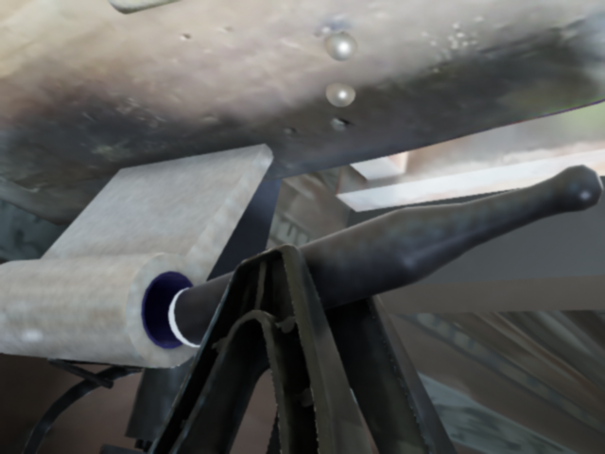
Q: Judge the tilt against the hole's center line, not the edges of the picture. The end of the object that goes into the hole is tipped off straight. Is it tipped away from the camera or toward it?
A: away
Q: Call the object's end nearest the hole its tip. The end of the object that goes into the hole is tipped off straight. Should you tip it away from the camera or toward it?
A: toward
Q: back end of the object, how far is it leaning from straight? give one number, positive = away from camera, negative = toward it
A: -4°
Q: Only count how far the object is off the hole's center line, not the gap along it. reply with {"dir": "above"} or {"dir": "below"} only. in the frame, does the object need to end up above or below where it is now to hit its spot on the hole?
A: {"dir": "above"}
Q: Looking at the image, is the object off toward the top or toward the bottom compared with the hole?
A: It's off toward the bottom of the image.
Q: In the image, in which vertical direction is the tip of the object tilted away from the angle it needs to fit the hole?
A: Down
